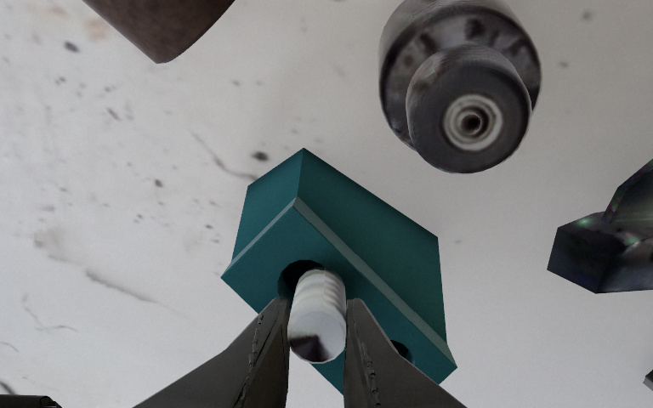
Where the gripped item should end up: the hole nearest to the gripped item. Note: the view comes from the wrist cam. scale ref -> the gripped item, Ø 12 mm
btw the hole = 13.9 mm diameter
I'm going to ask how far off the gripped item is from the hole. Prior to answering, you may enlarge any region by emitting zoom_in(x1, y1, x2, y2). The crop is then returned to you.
zoom_in(260, 230, 410, 380)
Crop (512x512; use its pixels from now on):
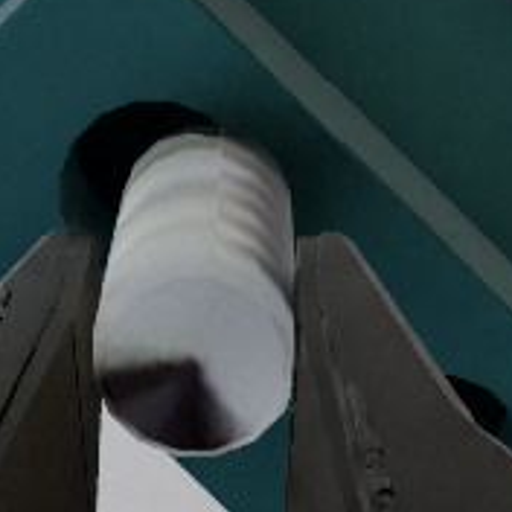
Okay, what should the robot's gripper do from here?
Move the gripped item 3.9 mm to the left. Then slide it straight in.
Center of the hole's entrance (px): (154, 193)
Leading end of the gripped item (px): (206, 202)
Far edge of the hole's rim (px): (141, 286)
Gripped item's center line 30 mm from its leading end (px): (197, 324)
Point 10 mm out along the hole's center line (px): (147, 231)
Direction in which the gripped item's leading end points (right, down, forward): [0.01, -0.12, 0.99]
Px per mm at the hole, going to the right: 13.7
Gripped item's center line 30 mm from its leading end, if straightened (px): (193, 333)
